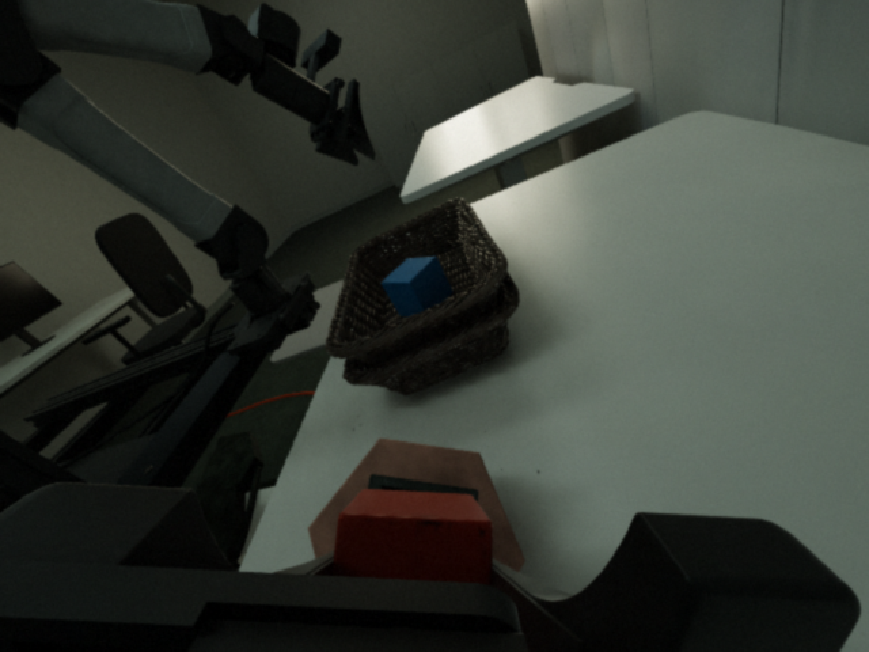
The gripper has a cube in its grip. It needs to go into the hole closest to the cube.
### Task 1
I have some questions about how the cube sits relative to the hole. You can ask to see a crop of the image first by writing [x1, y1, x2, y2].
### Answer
[300, 420, 530, 650]
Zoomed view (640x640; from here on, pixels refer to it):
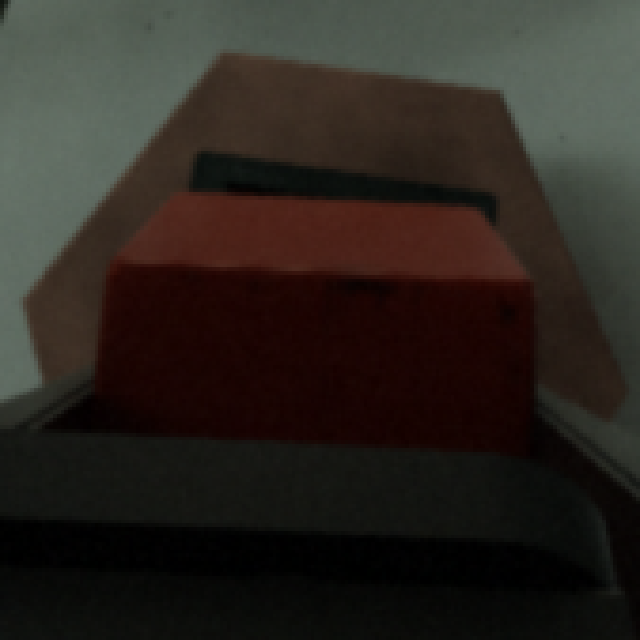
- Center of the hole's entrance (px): (323, 346)
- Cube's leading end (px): (316, 372)
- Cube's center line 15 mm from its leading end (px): (314, 407)
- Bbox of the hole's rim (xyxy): [161, 180, 471, 530]
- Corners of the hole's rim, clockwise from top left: (216, 180), (471, 217), (442, 530), (161, 487)
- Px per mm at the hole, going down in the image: 6.1
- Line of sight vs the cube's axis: 16.5°
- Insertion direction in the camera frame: [-0.04, 0.36, 0.93]
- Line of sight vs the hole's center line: 9.5°
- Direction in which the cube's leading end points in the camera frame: [-0.03, 0.26, 0.96]

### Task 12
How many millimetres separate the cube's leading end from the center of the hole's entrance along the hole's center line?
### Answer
Unclear from nearly end-on: about 31 to 55 mm. A look from the side would settle it.
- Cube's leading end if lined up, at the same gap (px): (321, 390)
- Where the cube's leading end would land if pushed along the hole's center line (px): (319, 331)

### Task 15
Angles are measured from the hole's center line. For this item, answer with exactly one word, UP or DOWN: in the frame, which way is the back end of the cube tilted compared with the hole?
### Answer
DOWN

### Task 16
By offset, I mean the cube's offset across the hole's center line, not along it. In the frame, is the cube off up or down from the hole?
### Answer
up

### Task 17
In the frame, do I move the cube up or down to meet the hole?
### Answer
down

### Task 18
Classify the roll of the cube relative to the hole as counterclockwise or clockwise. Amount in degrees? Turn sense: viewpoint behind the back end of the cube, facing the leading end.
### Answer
4.8° counterclockwise
